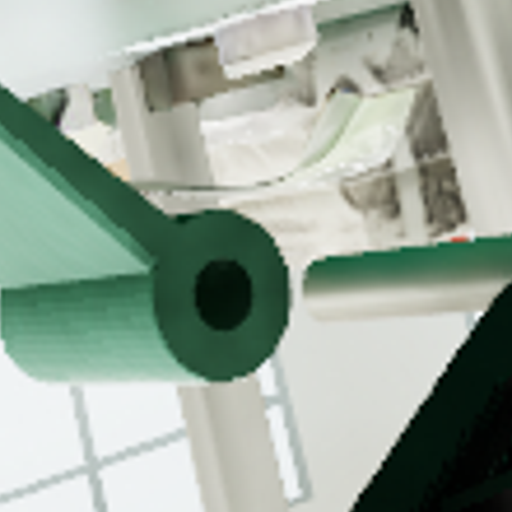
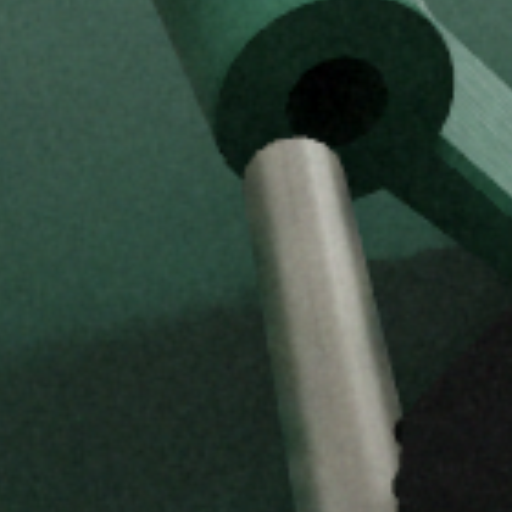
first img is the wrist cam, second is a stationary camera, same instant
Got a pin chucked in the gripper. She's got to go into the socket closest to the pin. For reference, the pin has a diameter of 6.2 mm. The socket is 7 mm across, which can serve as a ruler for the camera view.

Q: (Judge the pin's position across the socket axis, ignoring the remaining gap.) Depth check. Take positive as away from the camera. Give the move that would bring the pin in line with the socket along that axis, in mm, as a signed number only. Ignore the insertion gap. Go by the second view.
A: +3
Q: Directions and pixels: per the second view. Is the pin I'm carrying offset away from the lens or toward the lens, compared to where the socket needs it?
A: It's offset toward the lens.
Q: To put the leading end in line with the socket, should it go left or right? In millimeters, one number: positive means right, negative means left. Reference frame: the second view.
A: 5
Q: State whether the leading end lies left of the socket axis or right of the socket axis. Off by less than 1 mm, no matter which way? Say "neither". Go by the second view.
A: Left
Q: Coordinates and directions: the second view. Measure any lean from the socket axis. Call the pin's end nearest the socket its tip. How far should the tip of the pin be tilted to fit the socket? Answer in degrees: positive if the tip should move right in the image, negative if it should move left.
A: -7.8°
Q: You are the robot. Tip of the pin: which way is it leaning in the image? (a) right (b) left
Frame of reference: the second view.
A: a
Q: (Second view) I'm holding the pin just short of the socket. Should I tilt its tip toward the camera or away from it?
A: Toward the camera.
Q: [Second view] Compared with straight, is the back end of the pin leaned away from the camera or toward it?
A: Toward the camera
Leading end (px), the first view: [321, 290]
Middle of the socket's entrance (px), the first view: [223, 294]
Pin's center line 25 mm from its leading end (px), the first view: [505, 271]
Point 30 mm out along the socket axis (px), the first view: [391, 279]
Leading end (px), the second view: [292, 175]
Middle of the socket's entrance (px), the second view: [337, 102]
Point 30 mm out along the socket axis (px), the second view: [490, 384]
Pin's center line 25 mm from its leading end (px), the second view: [346, 441]
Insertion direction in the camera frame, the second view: [-0.38, -0.49, 0.78]
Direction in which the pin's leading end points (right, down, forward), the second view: [-0.24, -0.49, 0.84]
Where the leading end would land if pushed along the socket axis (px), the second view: [254, 96]
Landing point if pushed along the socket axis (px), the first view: [272, 295]
